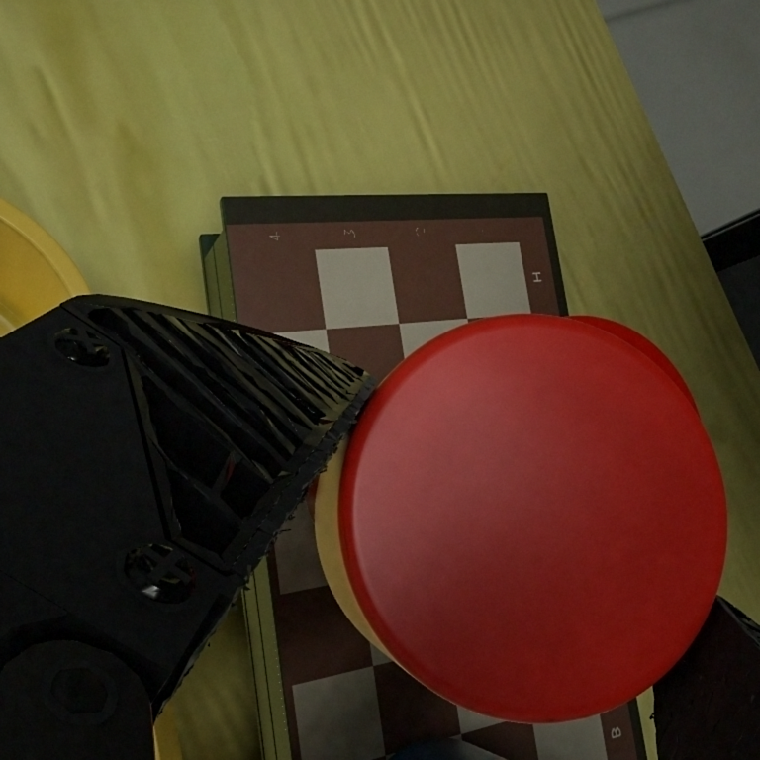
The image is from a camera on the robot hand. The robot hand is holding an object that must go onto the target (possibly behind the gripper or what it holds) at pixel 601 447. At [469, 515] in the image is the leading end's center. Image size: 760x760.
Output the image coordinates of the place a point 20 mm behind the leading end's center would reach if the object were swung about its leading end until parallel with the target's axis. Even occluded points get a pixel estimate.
[530, 511]
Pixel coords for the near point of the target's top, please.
[480, 462]
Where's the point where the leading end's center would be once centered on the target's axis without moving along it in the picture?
[622, 444]
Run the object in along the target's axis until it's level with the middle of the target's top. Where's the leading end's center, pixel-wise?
[452, 517]
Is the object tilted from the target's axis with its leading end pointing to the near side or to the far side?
Far side
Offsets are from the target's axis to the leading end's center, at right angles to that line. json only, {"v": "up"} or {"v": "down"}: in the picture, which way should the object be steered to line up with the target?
{"v": "up"}
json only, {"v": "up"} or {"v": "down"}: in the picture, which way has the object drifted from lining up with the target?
{"v": "down"}
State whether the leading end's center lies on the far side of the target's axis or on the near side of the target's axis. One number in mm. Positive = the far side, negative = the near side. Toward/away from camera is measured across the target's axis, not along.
-34.4
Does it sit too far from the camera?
No.
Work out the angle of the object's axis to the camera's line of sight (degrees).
16
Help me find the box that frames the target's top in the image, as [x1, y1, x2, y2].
[479, 314, 710, 588]
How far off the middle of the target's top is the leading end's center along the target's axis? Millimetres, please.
6.6 mm
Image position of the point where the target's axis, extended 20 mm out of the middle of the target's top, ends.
[670, 435]
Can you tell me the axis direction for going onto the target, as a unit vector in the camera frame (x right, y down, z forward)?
[-0.37, 0.17, 0.91]
